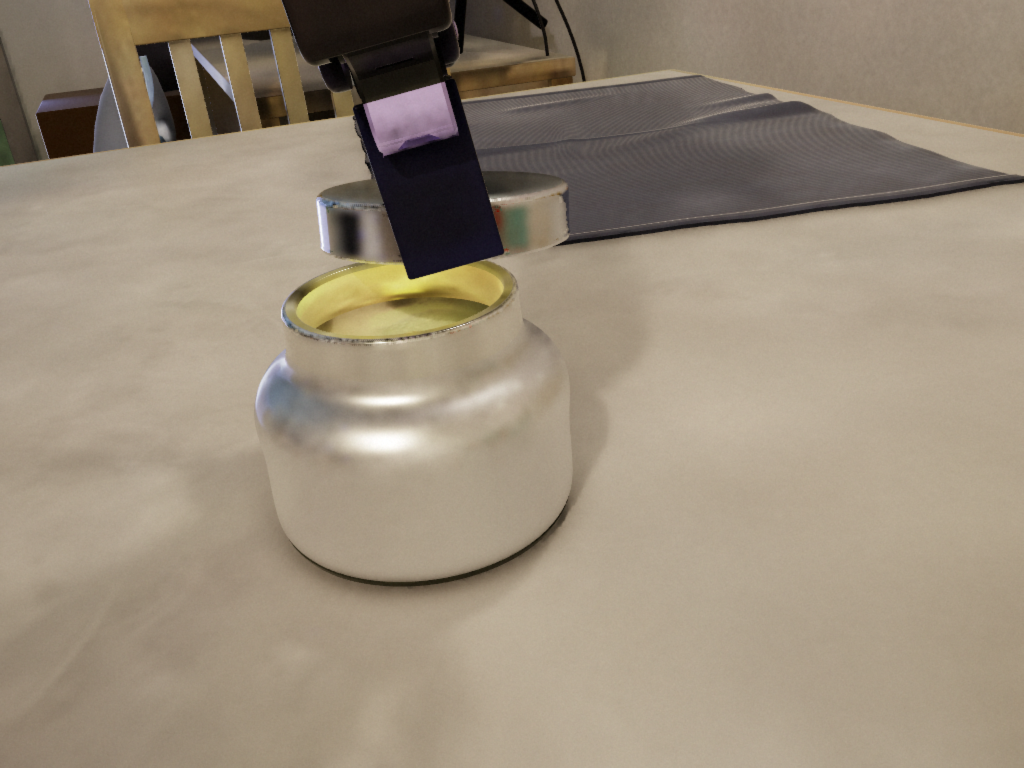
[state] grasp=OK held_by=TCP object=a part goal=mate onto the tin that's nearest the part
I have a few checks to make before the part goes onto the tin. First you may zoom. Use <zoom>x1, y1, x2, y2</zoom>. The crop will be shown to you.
<zoom>100, 0, 650, 550</zoom>
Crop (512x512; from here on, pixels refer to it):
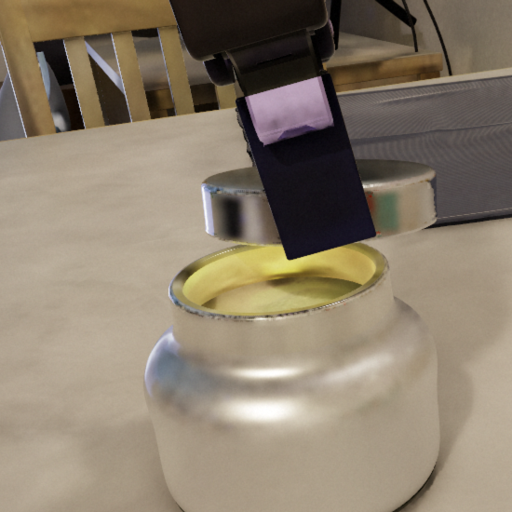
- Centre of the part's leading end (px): (322, 222)
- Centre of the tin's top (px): (279, 271)
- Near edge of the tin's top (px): (281, 316)
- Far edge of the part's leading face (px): (316, 204)
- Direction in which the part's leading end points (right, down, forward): [0.04, 0.94, 0.34]
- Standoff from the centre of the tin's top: 9 mm

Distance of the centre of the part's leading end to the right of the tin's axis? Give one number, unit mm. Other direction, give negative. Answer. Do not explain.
13

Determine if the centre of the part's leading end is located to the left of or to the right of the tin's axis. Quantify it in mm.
Right, 13 mm

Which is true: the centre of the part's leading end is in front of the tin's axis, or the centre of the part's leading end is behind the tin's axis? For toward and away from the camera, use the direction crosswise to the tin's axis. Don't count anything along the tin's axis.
Behind

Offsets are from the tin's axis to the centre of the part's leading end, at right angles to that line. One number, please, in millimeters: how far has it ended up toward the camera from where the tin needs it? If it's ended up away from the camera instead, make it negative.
-12 mm

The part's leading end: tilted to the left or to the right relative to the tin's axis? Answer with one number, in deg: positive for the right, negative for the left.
-2

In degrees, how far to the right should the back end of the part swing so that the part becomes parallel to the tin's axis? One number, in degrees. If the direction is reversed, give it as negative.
-2

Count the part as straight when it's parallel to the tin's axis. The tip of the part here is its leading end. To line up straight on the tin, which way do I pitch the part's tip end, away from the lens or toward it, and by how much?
Away from the lens, 7°
